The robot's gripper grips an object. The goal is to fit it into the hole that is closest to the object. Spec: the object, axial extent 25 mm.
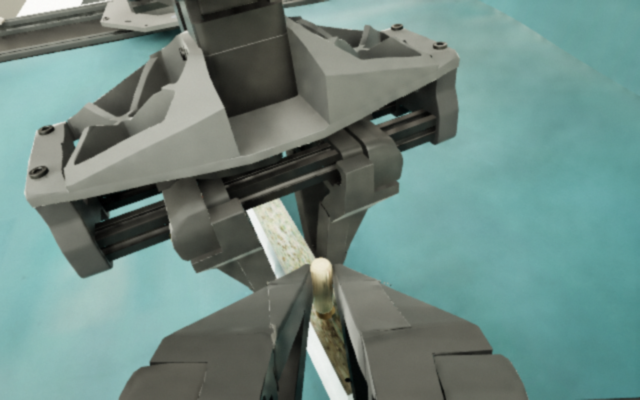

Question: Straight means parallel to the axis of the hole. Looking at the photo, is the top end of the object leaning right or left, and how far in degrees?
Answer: Right, 4°

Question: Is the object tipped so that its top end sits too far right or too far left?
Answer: right

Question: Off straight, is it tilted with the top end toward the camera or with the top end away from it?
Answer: Top away

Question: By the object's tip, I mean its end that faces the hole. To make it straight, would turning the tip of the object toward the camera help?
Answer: No

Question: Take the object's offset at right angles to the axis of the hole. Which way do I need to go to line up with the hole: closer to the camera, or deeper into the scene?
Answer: Deeper into the scene.

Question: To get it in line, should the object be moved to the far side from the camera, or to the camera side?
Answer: To the far side from the camera, 2.4 mm.
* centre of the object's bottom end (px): (323, 307)
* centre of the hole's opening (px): (325, 310)
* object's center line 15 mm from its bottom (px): (321, 281)
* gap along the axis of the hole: 5.7 mm
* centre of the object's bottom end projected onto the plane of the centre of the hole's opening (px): (325, 315)
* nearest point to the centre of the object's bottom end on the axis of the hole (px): (324, 302)
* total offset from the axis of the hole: 2.5 mm
